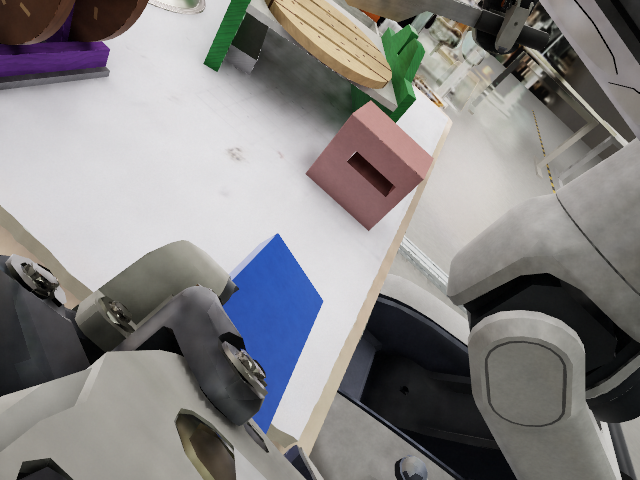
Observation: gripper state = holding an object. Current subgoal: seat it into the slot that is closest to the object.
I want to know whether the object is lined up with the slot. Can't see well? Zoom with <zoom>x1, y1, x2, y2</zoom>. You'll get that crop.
<zoom>180, 150, 500, 470</zoom>
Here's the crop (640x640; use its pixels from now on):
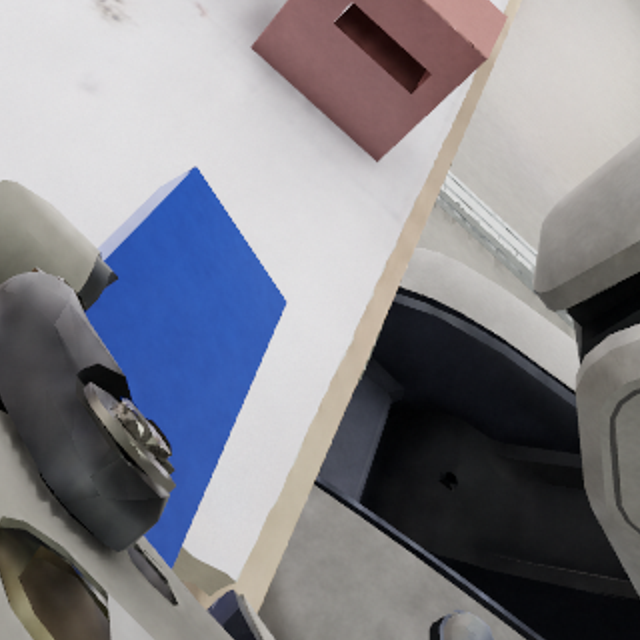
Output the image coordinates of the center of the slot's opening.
(382, 48)
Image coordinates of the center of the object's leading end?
(224, 244)
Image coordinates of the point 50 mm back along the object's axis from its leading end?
(166, 331)
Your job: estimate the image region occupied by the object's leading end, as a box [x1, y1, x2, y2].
[159, 165, 288, 320]
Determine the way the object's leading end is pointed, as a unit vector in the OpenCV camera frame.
[0.22, -0.34, 0.92]
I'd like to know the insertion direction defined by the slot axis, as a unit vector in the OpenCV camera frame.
[0.38, -0.47, 0.80]
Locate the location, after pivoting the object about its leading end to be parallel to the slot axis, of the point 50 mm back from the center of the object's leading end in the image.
(137, 353)
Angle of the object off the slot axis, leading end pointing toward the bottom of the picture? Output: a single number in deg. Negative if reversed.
10
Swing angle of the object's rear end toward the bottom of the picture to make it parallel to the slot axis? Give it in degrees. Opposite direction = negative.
10
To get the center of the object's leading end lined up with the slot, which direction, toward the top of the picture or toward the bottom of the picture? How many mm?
0 mm
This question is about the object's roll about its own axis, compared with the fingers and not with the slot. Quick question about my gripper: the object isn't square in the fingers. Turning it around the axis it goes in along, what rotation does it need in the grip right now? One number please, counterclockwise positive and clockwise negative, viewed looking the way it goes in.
9°
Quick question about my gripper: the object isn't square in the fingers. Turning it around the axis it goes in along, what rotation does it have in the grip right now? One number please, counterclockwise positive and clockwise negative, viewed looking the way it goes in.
-9°
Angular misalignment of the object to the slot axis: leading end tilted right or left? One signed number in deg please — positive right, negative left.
-9
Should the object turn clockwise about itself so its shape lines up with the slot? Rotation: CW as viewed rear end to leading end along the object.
no
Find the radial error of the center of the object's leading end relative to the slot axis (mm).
0 mm
